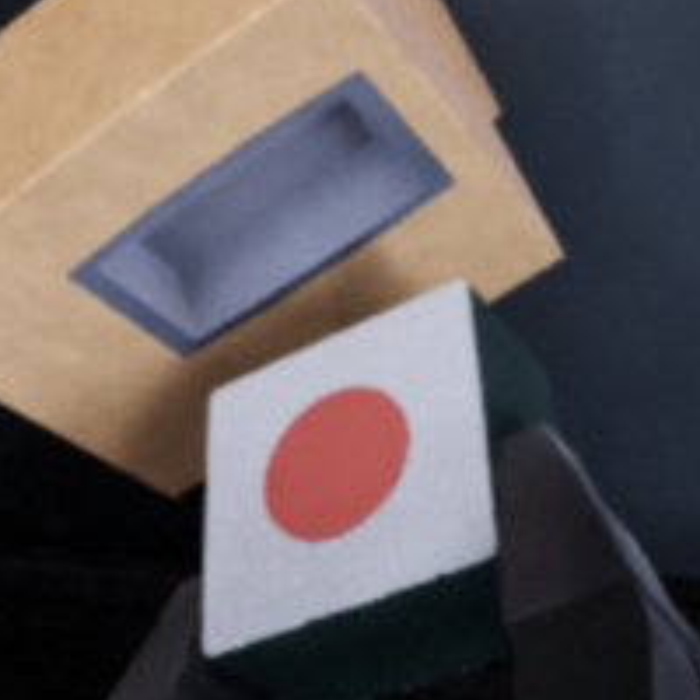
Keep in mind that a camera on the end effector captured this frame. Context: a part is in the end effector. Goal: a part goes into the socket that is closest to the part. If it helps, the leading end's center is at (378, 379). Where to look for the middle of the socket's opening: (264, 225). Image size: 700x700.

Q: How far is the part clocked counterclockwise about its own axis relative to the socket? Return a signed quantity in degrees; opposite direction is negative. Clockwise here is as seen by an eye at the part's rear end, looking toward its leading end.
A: 2
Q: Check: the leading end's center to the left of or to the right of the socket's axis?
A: Right
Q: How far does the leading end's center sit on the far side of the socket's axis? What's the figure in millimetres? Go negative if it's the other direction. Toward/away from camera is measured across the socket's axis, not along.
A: 12.0
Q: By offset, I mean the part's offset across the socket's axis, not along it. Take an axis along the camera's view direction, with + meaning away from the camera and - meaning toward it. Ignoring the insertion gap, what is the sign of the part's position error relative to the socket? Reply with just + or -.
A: +
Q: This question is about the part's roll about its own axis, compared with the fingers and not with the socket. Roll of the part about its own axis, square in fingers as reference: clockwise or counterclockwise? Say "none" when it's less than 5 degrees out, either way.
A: none
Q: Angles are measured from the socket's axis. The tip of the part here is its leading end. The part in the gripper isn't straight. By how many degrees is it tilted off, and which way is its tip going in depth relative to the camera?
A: 4°, tip away from the camera
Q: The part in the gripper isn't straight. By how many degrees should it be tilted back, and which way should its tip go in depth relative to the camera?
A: 4°, tip toward the camera
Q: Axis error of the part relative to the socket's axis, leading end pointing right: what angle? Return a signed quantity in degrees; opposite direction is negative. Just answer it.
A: 14
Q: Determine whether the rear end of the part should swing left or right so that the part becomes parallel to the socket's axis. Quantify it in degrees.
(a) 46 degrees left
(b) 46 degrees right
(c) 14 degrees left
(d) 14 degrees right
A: d
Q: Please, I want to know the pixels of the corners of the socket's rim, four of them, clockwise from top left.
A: (91, 265), (341, 91), (431, 190), (199, 342)
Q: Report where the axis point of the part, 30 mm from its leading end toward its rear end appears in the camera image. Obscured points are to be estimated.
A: (392, 598)
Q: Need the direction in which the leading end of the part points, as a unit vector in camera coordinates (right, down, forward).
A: [-0.05, -0.85, 0.52]
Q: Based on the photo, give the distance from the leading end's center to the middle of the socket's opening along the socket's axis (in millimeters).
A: 19.0 mm
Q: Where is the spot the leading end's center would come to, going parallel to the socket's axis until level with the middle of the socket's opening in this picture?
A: (334, 267)
